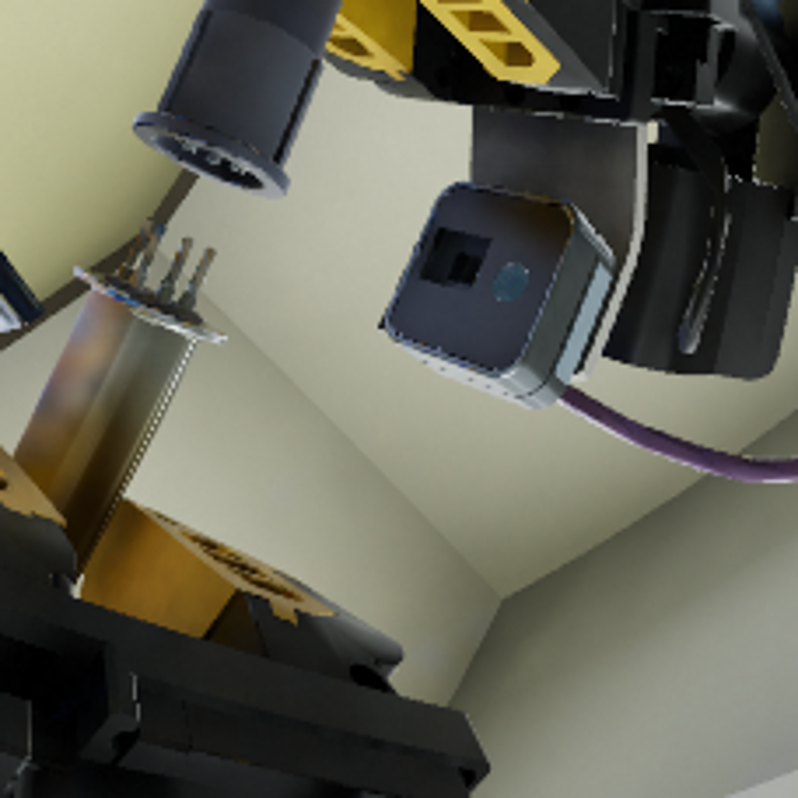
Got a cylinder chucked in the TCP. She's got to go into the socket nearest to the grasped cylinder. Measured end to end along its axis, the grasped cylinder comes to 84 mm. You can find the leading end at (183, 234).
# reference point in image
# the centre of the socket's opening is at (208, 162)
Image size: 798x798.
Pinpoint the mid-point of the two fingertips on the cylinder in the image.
(40, 504)
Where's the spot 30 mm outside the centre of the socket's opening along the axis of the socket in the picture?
(137, 318)
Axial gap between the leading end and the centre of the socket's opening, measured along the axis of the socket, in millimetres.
13.8 mm
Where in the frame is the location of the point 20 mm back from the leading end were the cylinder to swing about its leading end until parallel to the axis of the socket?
(133, 341)
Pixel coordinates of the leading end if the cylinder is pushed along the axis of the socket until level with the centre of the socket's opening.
(215, 160)
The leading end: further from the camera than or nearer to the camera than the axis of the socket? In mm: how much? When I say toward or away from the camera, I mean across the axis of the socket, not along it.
Hard to tell from this view: somewhere between 8.0 mm nearer and 7.0 mm further. A closer look or another angle would help.
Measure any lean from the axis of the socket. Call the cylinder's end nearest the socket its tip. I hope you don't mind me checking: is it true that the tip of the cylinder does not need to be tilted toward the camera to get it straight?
Yes
